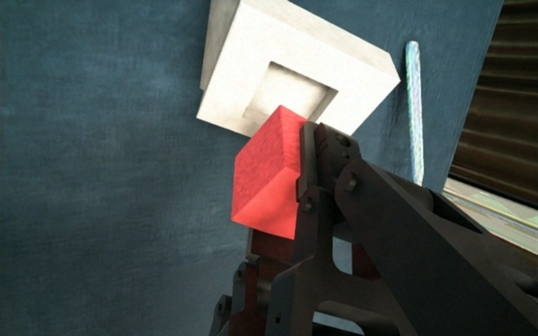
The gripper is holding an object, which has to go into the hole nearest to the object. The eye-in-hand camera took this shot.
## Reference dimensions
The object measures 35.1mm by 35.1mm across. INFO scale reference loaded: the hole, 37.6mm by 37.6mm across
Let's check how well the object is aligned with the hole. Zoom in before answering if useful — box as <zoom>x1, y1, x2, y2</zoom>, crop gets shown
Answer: <zoom>170, 0, 400, 230</zoom>
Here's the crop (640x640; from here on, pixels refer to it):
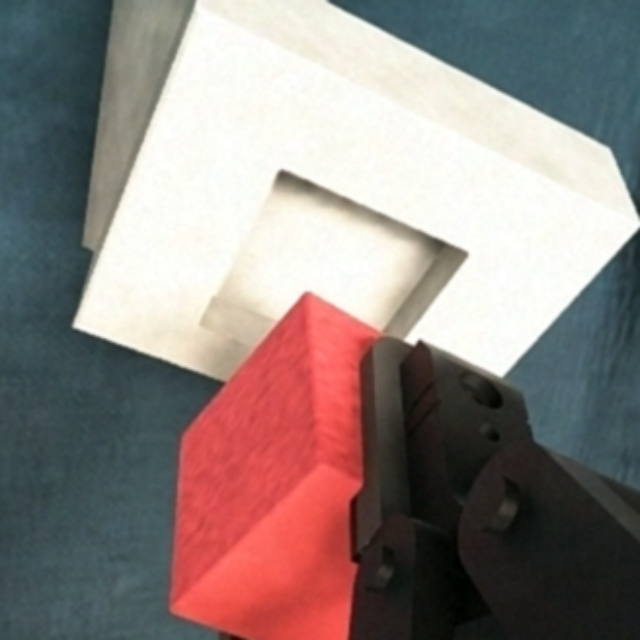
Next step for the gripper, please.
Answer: Tilt the object's rear end 4° to the left and 2° further from the camera, pivoting on its leading end. Turn it 10° anticlockwise, as seen from its rear end. Then slide it straight in.
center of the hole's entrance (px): (328, 291)
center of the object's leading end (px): (329, 413)
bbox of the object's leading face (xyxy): [179, 286, 485, 512]
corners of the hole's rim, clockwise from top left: (279, 167), (471, 253), (366, 389), (197, 325)
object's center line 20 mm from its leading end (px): (339, 506)
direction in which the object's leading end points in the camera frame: [-0.03, -0.72, 0.69]
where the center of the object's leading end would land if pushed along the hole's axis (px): (328, 289)
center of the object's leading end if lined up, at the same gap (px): (328, 414)
